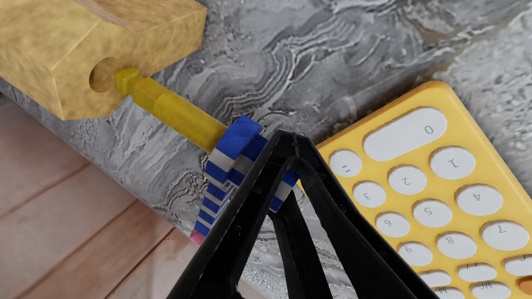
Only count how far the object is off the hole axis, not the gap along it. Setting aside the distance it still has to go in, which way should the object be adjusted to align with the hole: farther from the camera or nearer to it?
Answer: Nearer
